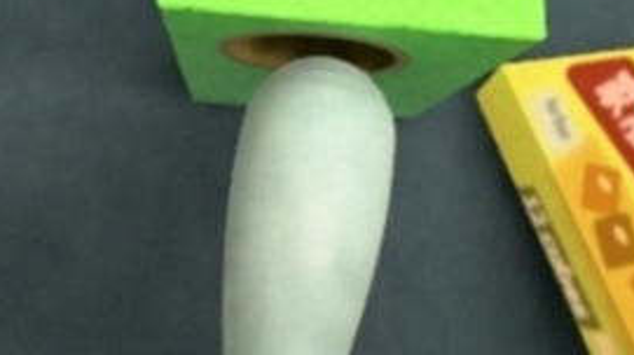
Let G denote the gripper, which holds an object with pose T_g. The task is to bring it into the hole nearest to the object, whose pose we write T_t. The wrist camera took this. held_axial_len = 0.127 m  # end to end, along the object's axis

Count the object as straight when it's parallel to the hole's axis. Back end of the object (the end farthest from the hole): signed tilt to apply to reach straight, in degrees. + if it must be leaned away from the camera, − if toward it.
8°

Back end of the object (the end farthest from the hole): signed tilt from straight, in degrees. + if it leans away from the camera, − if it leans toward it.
-8°

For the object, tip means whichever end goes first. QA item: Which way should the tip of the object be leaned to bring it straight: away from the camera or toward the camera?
The tip should be leaned 8° toward the camera.

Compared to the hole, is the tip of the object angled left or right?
Right.

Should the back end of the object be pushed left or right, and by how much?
Right, 6°

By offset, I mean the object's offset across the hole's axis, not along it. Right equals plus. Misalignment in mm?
3.5 mm

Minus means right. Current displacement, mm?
-3.5 mm
